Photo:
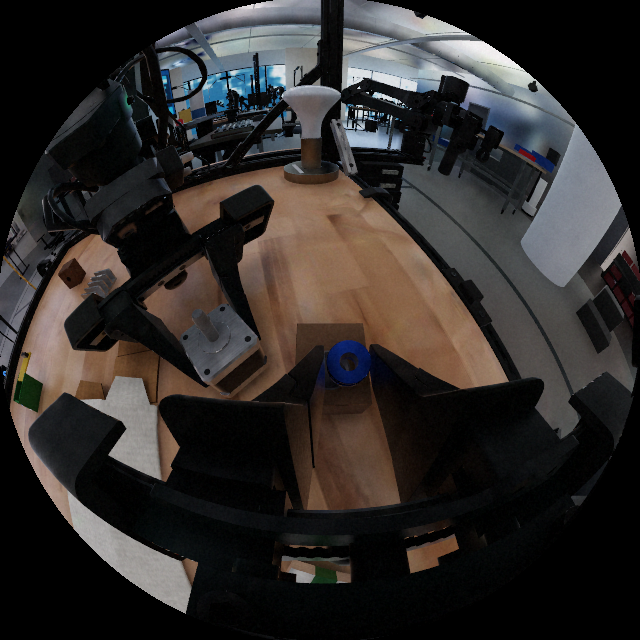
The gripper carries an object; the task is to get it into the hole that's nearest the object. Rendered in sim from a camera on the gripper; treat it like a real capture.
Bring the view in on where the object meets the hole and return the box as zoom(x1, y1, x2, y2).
zoom(290, 320, 410, 440)
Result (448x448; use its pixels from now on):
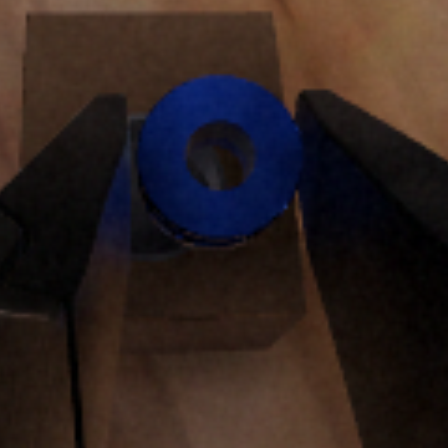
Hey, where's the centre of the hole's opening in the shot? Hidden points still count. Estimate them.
(146, 184)
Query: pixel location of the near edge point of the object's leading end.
(195, 248)
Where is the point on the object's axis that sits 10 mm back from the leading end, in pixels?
(218, 161)
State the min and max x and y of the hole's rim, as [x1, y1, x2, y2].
[74, 119, 218, 254]
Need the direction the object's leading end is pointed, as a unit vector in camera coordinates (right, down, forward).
[0.05, 0.39, 0.92]
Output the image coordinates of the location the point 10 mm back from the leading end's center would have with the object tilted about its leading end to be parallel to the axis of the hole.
(222, 147)
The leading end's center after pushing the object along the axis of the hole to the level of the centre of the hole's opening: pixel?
(199, 215)
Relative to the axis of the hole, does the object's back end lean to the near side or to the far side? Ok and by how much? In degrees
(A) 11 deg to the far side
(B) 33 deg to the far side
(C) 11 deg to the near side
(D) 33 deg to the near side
C
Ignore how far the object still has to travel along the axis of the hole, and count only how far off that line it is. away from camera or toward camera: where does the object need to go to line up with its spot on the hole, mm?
away from camera, 3 mm
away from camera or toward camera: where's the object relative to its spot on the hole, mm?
toward camera, 3 mm
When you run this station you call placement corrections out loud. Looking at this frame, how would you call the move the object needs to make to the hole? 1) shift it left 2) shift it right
1
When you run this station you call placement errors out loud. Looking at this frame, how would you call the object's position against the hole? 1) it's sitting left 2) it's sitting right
2
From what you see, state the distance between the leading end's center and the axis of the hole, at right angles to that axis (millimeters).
9
